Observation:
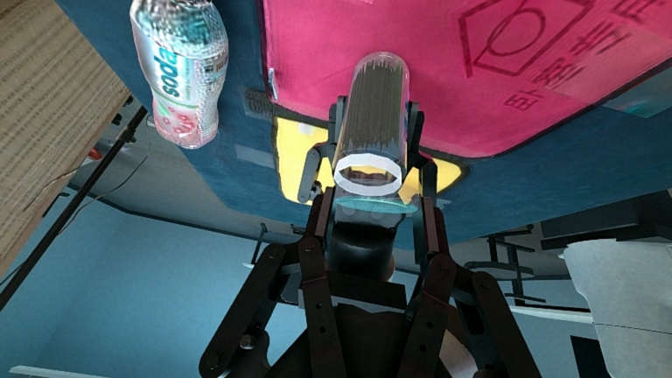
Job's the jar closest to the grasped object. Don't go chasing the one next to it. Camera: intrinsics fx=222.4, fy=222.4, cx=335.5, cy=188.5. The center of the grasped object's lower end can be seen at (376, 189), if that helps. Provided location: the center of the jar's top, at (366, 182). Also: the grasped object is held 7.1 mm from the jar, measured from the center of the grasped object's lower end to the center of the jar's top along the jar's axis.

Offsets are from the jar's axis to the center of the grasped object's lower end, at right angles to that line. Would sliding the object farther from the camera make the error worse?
No
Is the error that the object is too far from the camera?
No
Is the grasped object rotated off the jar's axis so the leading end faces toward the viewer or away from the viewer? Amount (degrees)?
toward, 14°
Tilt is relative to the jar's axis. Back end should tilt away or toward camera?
toward
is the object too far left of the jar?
no
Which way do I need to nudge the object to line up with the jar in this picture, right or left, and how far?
Left, 7.4 mm
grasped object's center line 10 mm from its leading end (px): (375, 203)
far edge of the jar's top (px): (365, 196)
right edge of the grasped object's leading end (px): (417, 193)
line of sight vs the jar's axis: 62°
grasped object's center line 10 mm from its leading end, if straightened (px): (375, 202)
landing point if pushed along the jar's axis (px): (377, 180)
